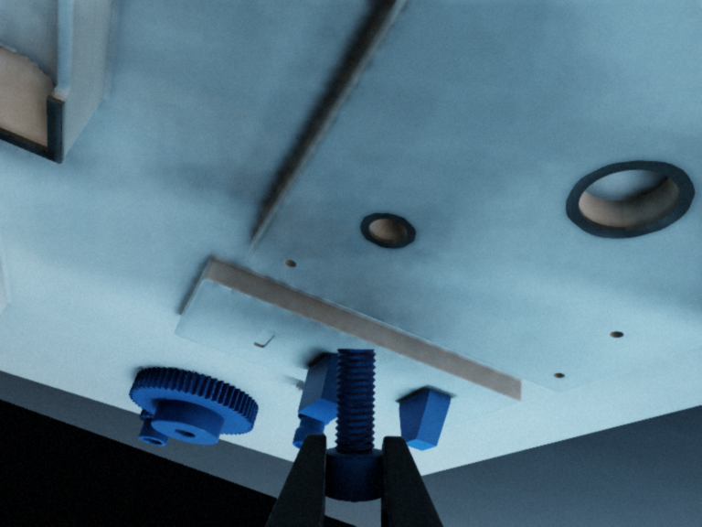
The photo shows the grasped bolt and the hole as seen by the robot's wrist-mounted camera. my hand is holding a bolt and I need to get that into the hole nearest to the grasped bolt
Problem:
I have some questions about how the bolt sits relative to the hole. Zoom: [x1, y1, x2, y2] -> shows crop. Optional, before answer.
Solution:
[120, 117, 530, 527]
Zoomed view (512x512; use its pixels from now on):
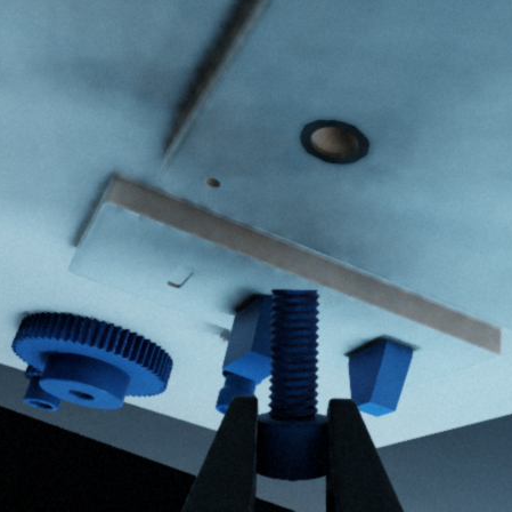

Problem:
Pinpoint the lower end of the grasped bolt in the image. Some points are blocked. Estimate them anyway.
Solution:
(295, 289)

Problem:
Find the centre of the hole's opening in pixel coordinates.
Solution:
(334, 142)

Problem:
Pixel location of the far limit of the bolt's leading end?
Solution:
(293, 289)

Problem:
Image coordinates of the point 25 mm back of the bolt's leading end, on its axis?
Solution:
(292, 451)

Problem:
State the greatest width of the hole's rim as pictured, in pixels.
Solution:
48 px

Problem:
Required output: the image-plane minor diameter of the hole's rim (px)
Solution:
29 px

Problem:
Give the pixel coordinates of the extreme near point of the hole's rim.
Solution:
(337, 127)

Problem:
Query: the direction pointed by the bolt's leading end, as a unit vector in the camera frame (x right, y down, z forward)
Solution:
[0.02, -0.99, 0.15]

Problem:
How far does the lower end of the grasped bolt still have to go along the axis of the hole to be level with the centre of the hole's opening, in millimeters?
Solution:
29 mm

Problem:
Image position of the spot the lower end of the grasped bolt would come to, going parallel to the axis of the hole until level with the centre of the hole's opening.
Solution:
(323, 147)

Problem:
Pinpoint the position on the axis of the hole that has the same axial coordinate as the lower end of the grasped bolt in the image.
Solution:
(307, 286)

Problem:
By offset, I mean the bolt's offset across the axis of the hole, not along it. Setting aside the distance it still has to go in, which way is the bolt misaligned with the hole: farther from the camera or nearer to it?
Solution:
Farther

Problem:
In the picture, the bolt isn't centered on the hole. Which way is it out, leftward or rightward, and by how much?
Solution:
Leftward, 2 mm

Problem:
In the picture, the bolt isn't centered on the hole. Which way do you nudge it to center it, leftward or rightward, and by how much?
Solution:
Rightward, 2 mm

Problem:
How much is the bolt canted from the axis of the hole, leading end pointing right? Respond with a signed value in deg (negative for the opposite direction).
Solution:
-10

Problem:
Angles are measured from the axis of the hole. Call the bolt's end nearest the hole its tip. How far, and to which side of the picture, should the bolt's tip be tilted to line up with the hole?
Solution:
10° to the right

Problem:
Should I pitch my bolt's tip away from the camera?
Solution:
Yes.
